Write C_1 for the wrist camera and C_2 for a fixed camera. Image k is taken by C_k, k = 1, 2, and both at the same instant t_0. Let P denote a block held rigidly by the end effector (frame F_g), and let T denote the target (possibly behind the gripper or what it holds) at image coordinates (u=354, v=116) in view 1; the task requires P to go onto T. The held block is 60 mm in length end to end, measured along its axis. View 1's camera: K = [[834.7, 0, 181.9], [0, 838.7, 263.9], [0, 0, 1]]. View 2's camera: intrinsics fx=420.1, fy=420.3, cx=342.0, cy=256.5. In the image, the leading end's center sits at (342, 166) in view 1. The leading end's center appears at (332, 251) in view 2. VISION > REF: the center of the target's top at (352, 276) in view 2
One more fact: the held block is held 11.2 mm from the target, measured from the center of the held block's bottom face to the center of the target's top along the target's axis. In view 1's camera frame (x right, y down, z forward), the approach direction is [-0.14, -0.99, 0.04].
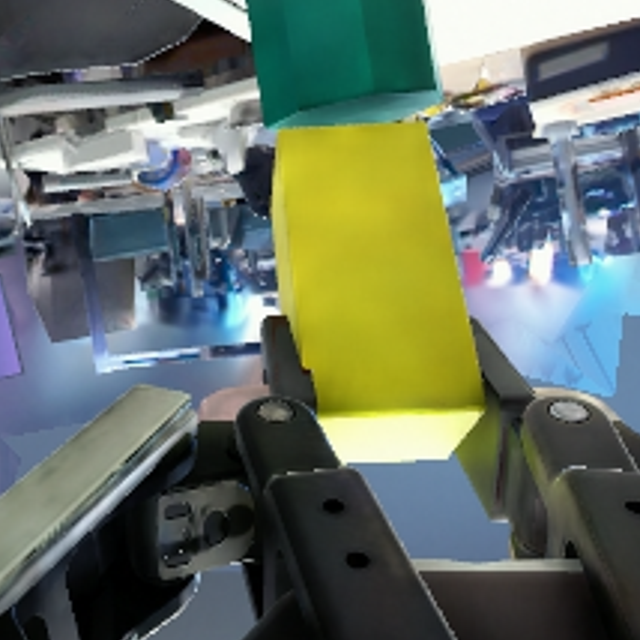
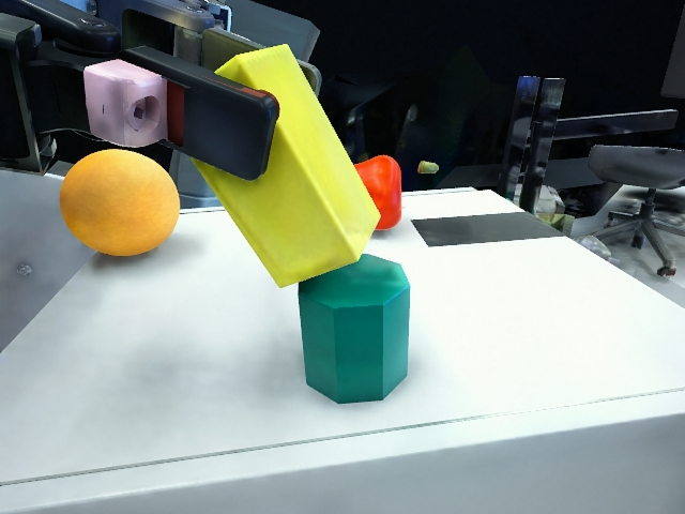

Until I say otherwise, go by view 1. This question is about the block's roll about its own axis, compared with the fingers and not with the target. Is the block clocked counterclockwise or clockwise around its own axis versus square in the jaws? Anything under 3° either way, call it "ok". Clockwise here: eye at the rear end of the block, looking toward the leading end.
ok
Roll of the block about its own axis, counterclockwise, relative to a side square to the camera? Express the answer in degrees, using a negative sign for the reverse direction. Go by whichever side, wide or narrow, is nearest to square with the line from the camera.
-12
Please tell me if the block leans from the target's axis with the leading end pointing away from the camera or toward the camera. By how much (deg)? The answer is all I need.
away, 27°
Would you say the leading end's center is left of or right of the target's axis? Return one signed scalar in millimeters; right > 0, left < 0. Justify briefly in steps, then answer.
Leading end at (342, 166), target at (354, 116)
Gap along the axis ≈ 11.2 mm
Pushed straight on, it lands at (335, 115)
Its miss has a component of 19.5 px left
Scale that way ≈ 4.71 px/mm
Offset = 19.5 / 4.71 = 4.1 mm
Final answer: -4.1
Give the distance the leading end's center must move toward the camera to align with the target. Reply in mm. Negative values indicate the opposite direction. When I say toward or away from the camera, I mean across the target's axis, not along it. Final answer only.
-5.8
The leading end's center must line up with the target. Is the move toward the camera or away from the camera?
away
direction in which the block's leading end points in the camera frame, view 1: [-0.03, -0.88, 0.48]
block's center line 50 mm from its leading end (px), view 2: (245, 109)
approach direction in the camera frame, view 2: [0.04, 0.90, 0.43]
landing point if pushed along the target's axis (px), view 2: (334, 282)
